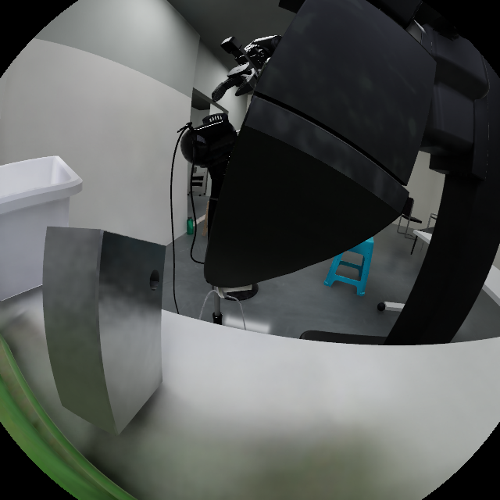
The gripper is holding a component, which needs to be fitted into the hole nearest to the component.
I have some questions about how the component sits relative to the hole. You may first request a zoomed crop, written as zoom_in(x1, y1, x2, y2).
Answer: zoom_in(120, 190, 250, 320)
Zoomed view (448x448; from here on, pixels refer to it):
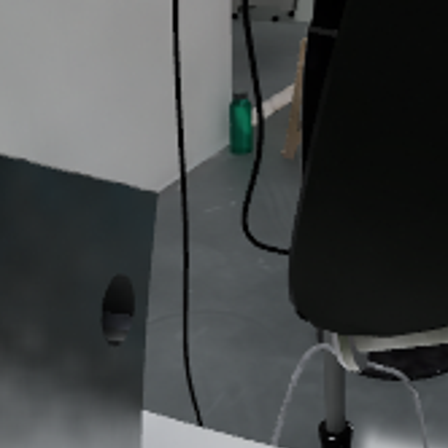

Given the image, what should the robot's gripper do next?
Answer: Tilt the component's back end 12° down in the image and 8° away from the camera, pivoting on its leading end. Move the component 4.4 mm away from the camera. Then slide it straight in.

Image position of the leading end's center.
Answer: (338, 335)

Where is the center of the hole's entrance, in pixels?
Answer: (118, 310)

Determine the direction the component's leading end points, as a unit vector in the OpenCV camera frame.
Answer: [-0.98, 0.14, 0.12]

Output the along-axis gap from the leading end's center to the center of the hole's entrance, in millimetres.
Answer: 25.6 mm

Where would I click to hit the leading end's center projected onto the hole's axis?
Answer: (344, 338)

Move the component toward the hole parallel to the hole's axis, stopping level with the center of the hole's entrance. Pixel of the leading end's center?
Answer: (101, 304)

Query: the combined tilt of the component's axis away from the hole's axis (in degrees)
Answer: 14°
